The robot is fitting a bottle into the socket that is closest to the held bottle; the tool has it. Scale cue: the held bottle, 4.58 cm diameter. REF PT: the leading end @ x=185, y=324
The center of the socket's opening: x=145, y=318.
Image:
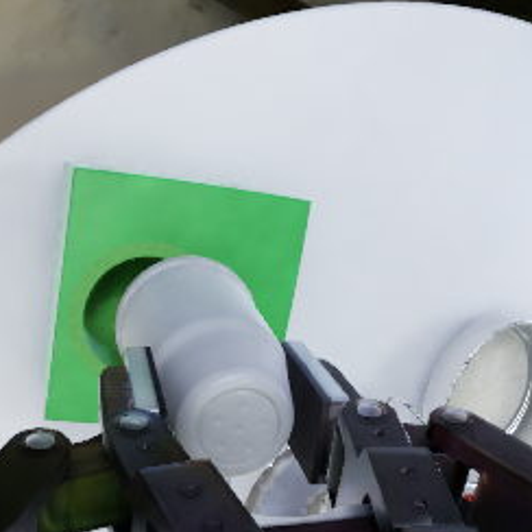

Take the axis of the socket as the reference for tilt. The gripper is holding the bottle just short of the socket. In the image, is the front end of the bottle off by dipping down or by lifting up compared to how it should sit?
up
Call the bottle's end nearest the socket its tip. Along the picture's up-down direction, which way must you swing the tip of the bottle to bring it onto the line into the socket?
Downward
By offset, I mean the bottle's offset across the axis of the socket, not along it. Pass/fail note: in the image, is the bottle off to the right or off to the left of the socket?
Off to the right
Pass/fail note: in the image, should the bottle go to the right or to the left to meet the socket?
To the left
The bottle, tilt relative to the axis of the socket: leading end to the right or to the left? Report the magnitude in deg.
5° right
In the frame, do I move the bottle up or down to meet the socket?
down
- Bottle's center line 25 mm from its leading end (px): x=199, y=352
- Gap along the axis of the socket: 33 mm
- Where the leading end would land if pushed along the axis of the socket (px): x=162, y=297
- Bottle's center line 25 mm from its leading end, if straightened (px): x=207, y=350
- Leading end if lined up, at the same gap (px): x=165, y=347
